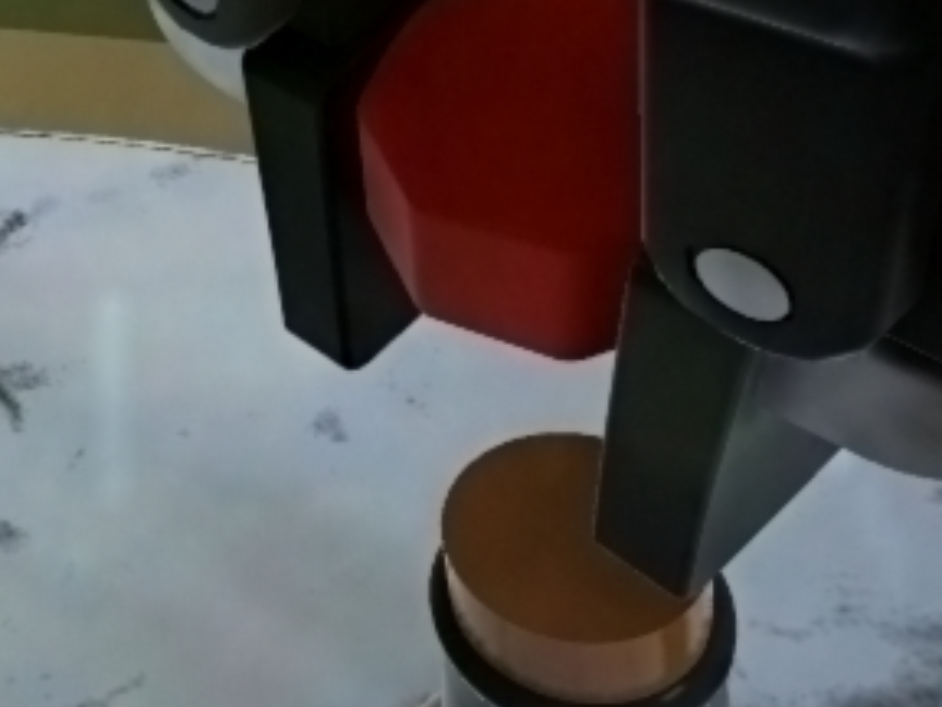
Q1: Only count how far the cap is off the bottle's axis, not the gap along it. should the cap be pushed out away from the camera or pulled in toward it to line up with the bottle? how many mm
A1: pulled in toward the camera, 4.3 mm
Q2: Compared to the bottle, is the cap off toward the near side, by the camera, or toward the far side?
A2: Toward the far side, 4.3 mm.
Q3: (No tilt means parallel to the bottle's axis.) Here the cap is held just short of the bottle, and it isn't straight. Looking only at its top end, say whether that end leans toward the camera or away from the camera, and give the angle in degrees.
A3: Toward the camera, 8°
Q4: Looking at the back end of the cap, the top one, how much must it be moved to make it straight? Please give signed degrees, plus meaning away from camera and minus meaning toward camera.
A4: +8°
